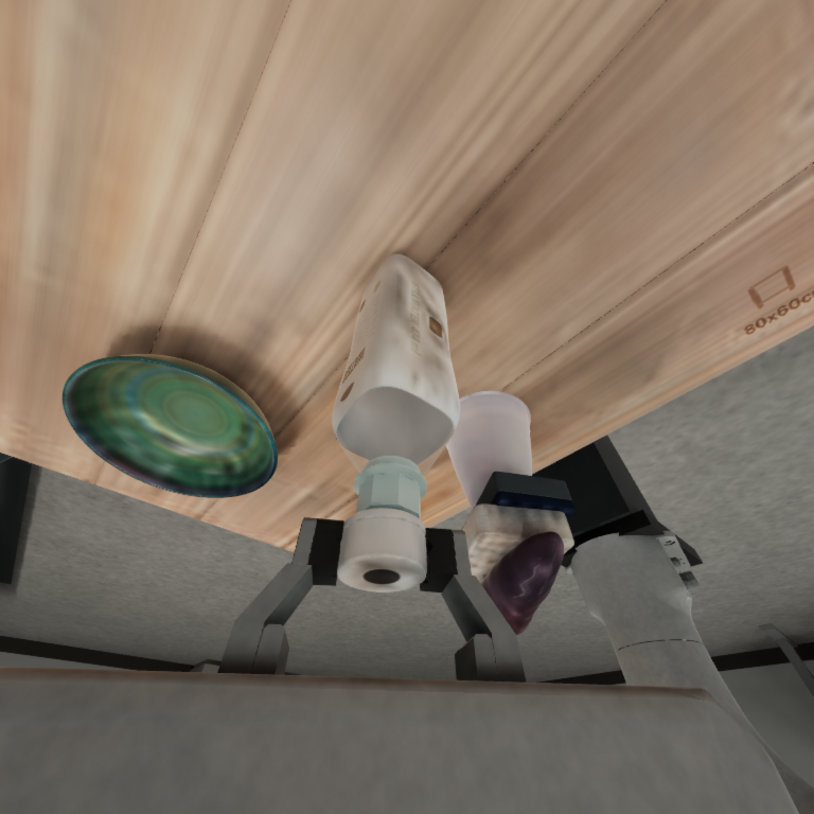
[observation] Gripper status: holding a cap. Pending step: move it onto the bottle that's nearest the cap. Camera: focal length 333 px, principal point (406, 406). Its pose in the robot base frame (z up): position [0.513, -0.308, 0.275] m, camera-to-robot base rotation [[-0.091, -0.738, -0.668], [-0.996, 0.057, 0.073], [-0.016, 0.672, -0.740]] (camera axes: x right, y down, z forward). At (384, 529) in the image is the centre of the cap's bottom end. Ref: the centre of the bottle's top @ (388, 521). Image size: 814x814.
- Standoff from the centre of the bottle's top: 3.3 mm
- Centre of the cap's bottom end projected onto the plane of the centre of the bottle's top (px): (384, 521)
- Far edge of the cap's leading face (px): (383, 548)

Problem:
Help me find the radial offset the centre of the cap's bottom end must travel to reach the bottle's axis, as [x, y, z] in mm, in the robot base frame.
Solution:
[-0.2, -1.5, 0.0]

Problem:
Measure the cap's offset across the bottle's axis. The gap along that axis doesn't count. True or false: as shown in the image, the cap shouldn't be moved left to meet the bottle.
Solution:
True

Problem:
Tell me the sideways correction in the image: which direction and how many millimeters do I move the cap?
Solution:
Right, 1.5 mm

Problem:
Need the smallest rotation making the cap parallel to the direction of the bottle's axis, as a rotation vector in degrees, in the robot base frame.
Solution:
[-1, 0, 0]

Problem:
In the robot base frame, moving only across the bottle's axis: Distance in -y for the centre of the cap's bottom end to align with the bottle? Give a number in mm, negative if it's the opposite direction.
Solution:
1.5
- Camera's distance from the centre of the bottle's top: 13.8 cm

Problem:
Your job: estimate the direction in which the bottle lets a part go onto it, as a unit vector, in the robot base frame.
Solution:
[0.00, 0.00, -1.00]
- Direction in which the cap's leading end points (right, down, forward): [0.00, -0.67, 0.74]
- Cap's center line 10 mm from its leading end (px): (382, 555)
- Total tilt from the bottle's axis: 1 deg
